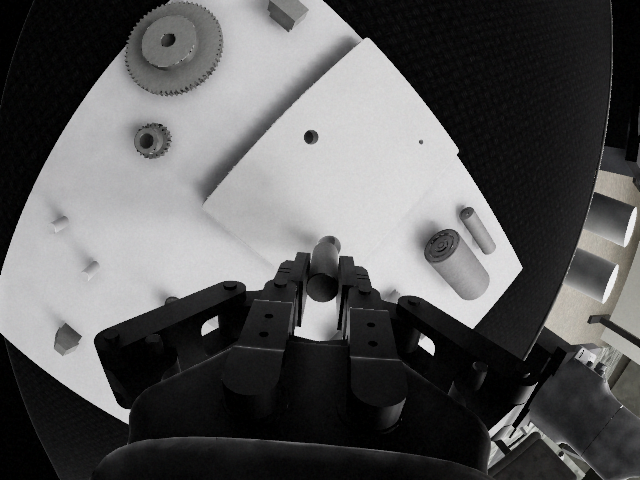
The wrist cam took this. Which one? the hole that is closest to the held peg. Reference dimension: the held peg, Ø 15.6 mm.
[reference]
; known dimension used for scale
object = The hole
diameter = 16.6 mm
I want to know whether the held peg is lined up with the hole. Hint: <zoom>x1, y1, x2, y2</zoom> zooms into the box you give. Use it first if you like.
<zoom>280, 190, 380, 290</zoom>
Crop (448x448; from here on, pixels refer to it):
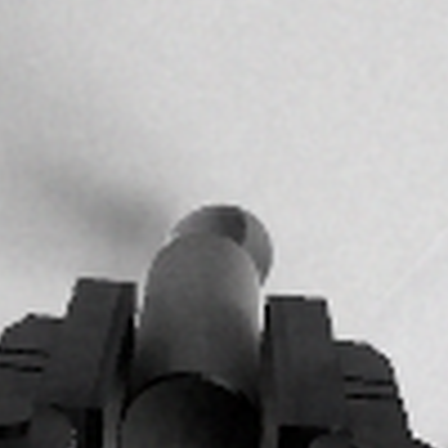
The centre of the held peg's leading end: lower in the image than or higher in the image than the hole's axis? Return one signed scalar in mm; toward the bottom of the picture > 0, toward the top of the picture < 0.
0
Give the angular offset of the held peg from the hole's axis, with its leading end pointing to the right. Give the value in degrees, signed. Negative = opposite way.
16.5
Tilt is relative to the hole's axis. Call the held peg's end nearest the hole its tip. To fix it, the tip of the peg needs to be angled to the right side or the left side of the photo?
It needs to be angled to the left side.
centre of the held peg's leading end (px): (203, 285)
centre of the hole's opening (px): (217, 259)
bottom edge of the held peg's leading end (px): (202, 337)
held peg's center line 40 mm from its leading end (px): (192, 405)
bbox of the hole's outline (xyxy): [161, 204, 272, 313]
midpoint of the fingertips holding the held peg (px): (193, 391)
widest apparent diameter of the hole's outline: 115 px
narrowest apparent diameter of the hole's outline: 103 px
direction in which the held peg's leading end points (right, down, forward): [0.05, -0.29, 0.96]
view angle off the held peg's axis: 19.6°
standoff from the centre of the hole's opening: 11 mm
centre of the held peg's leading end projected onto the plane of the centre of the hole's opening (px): (184, 259)
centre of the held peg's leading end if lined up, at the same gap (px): (238, 285)
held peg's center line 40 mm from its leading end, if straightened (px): (294, 407)
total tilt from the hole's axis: 16.5°
